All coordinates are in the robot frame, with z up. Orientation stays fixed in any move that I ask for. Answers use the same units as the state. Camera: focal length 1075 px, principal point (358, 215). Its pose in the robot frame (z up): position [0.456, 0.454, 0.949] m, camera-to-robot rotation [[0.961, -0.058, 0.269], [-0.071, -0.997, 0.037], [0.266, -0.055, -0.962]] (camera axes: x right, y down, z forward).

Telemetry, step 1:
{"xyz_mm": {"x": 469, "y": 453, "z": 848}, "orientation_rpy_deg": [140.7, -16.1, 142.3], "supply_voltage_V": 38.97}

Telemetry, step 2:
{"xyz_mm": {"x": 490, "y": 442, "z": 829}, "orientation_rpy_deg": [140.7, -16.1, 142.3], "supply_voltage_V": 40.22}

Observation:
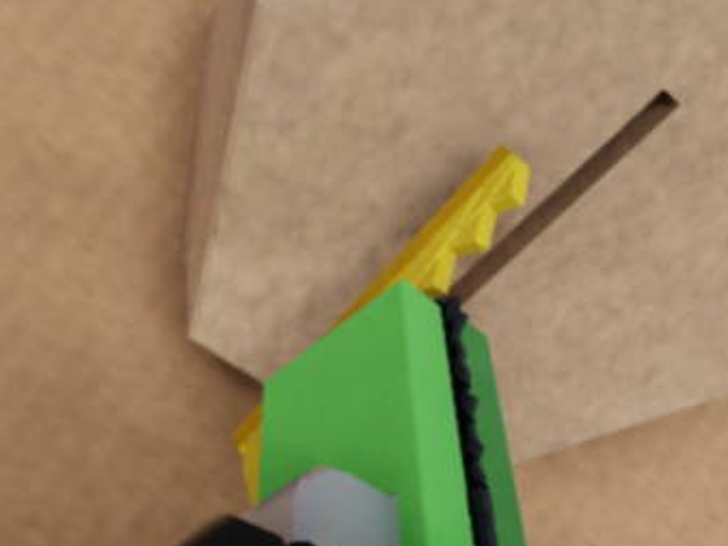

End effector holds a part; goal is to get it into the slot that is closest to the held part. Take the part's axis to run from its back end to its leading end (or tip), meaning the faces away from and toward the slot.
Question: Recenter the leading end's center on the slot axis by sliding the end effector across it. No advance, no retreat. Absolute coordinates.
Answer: {"x": 514, "y": 443, "z": 833}

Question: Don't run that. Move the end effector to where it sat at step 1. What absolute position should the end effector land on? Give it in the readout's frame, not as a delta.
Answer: {"x": 469, "y": 453, "z": 848}

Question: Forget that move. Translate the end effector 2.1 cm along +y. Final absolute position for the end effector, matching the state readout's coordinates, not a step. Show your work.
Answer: Now at {"x": 490, "y": 442, "z": 829}
Move by {"x": 0, "y": 21, "z": 0}
x: 490 + 0 = 490
y: 442 + 21 = 463
z: 829 + 0 = 829
Answer: {"x": 490, "y": 463, "z": 829}
